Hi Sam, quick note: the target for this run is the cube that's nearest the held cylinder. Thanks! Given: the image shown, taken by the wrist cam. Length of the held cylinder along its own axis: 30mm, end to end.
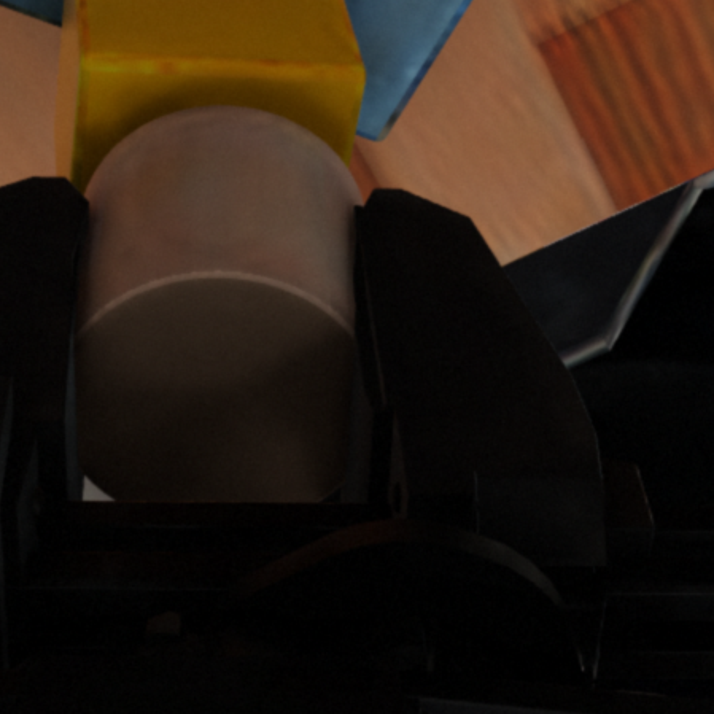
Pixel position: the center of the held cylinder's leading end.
(223, 226)
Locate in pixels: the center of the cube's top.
(211, 180)
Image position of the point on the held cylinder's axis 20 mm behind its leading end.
(221, 342)
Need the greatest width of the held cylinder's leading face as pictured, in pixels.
286 px
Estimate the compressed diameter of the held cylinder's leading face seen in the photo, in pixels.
240 px
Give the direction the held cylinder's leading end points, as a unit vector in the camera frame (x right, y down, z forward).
[-0.01, -0.55, 0.84]
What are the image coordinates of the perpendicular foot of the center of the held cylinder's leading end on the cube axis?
(219, 226)
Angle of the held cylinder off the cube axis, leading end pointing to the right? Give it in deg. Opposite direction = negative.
+6
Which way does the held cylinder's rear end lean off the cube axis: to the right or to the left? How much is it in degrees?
left, 6°
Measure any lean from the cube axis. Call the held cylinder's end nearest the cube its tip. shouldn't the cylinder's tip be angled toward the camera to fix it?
yes
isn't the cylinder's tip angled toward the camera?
no
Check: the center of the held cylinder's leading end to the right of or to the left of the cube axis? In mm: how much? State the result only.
right, 0.3 mm
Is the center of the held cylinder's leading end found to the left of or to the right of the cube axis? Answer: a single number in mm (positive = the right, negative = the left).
+0.3
